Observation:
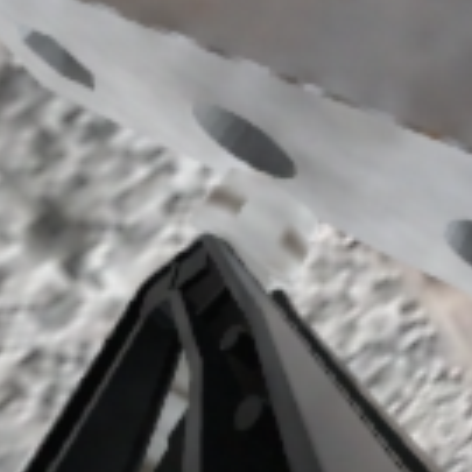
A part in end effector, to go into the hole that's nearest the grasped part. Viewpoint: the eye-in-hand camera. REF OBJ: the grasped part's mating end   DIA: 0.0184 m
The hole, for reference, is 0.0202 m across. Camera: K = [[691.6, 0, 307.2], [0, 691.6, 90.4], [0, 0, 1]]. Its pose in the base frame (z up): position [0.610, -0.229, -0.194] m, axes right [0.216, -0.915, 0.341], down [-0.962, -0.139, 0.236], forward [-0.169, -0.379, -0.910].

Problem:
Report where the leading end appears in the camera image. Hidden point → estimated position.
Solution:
(274, 197)
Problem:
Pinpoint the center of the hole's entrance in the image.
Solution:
(243, 141)
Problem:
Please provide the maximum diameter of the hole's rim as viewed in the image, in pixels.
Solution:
124 px
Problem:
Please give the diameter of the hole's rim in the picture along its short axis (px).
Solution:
37 px
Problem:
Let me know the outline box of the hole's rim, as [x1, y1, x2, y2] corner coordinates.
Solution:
[191, 102, 296, 179]
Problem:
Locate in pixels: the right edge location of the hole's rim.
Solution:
(294, 176)
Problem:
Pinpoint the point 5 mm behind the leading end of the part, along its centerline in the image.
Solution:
(257, 224)
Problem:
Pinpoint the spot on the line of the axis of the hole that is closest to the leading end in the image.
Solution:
(224, 169)
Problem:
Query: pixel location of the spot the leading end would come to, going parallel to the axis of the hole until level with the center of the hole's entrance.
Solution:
(293, 168)
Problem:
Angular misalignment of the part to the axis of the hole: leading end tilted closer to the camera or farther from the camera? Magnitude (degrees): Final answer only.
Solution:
closer, 1°
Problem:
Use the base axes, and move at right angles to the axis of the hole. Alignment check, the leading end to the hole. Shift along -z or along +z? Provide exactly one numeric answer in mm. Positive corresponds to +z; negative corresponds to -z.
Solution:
-6.4
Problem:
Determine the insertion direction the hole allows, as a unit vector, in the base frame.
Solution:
[0.77, -0.51, -0.37]
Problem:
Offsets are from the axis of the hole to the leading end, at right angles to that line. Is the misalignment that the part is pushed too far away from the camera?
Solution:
No
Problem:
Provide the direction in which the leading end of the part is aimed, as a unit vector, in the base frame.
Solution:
[0.78, -0.50, -0.37]
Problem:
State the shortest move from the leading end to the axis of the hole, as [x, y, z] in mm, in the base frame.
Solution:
[1.6, 7.0, -6.4]
